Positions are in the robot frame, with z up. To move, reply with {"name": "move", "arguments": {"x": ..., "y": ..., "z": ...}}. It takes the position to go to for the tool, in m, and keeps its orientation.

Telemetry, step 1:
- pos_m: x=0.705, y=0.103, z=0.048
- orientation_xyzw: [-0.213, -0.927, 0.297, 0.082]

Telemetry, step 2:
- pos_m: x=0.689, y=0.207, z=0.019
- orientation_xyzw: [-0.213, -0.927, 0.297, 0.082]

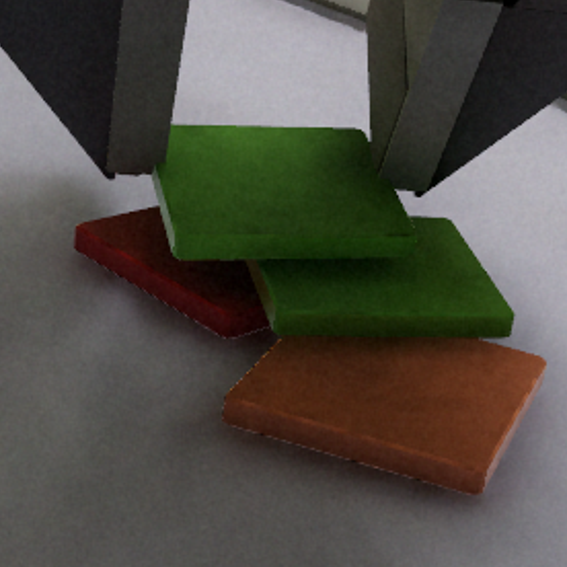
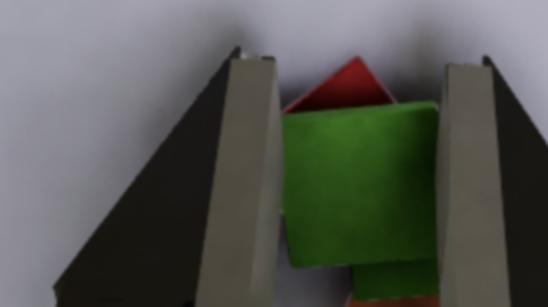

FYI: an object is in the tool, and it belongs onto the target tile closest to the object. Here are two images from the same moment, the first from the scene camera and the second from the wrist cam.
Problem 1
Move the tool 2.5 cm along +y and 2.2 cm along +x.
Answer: {"name": "move", "arguments": {"x": 0.711, "y": 0.232, "z": 0.019}}
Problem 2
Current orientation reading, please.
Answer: [-0.213, -0.927, 0.297, 0.082]
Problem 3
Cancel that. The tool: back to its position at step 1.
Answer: {"name": "move", "arguments": {"x": 0.705, "y": 0.103, "z": 0.048}}
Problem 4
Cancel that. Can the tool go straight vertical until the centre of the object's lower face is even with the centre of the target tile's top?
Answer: {"name": "move", "arguments": {"x": 0.689, "y": 0.207, "z": 0.016}}
